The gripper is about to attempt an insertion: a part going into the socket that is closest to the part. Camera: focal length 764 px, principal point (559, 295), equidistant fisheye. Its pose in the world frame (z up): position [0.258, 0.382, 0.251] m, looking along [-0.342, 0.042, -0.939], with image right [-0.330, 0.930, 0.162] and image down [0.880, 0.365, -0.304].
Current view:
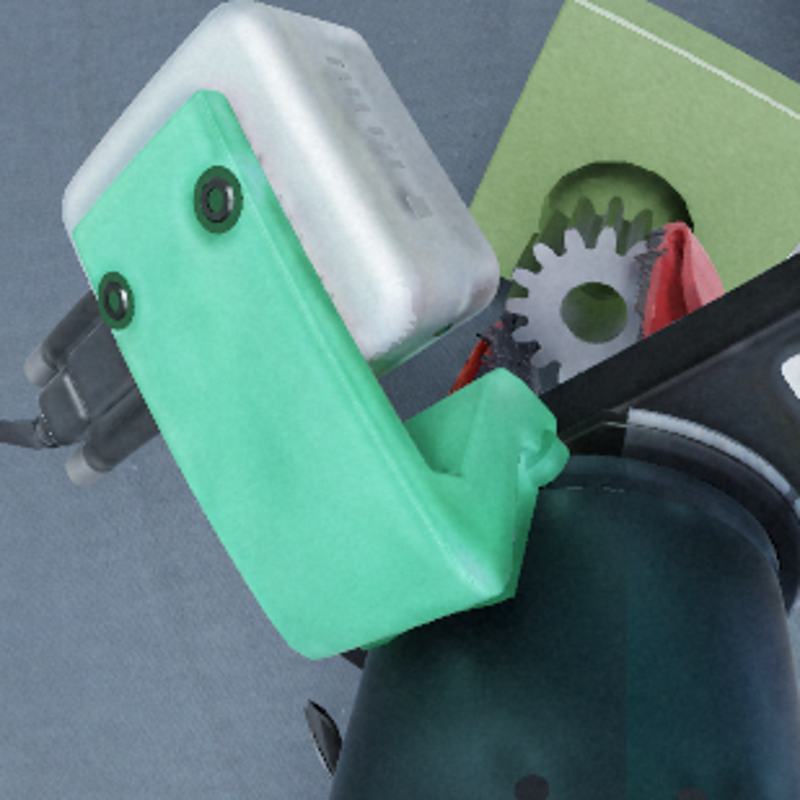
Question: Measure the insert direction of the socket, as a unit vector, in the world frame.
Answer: [-0.83, 0.00, -0.55]

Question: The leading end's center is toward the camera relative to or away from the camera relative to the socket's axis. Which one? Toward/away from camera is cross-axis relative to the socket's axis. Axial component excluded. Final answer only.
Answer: Away

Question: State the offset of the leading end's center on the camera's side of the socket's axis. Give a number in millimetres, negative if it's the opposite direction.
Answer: -3.0

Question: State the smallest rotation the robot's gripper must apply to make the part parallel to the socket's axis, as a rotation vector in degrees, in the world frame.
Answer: [-1, 12, 1]

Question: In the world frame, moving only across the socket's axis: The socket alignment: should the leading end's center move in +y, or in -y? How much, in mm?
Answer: -y, 0.2 mm

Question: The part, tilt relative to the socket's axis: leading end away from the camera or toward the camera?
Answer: Away
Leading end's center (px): (604, 273)
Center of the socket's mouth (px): (615, 232)
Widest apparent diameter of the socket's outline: 156 px
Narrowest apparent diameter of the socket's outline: 134 px
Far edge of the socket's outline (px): (599, 294)
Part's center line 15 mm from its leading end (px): (598, 295)
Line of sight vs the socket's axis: 31°
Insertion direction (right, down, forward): [0.19, -0.57, 0.80]
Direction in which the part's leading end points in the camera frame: [0.15, -0.39, 0.91]
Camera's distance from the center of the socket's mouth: 21.3 cm
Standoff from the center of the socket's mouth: 16.9 mm
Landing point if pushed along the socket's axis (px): (612, 240)
